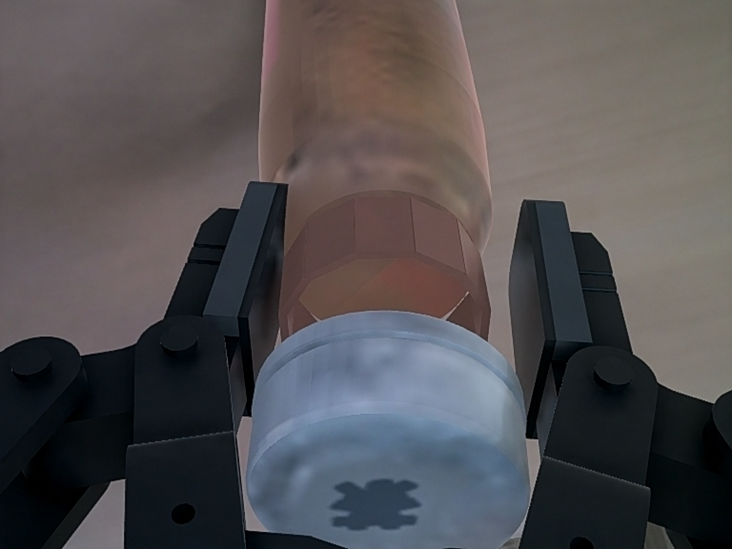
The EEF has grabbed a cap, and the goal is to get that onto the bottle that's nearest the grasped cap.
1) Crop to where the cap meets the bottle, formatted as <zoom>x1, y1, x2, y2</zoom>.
<zoom>170, 139, 580, 549</zoom>
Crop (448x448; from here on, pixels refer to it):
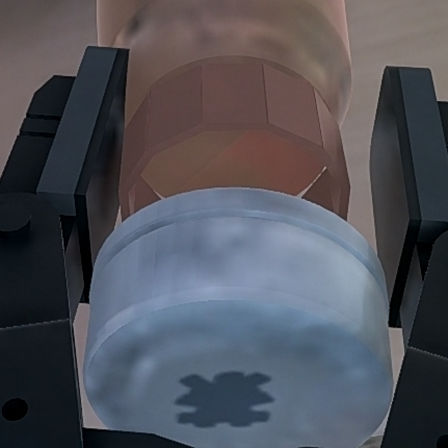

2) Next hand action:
Swing the cap's back end 3° right, pivoting on its leading end. Shift the cap 2.3 mm towards the camera. Then slide it straight on.
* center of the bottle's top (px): [234, 212]
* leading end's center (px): [238, 292]
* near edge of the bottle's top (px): [231, 120]
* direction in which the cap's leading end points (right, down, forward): [0.06, -0.65, 0.76]
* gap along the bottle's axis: 13.7 mm
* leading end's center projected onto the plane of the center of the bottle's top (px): [236, 222]
